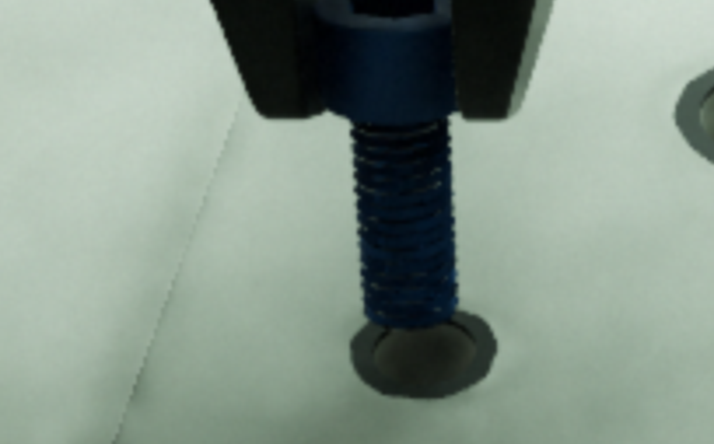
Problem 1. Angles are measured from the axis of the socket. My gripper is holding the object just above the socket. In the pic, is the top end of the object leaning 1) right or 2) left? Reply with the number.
1

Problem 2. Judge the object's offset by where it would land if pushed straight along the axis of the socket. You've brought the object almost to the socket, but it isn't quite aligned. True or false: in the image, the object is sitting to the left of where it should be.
True

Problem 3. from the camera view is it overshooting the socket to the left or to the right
to the left

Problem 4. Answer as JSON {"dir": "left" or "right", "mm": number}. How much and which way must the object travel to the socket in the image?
{"dir": "right", "mm": 0.7}

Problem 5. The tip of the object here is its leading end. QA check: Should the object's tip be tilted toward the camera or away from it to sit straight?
The tip should be tilted 12° away from the camera.

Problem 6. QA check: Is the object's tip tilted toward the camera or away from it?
The tip is tilted 12° toward the camera.
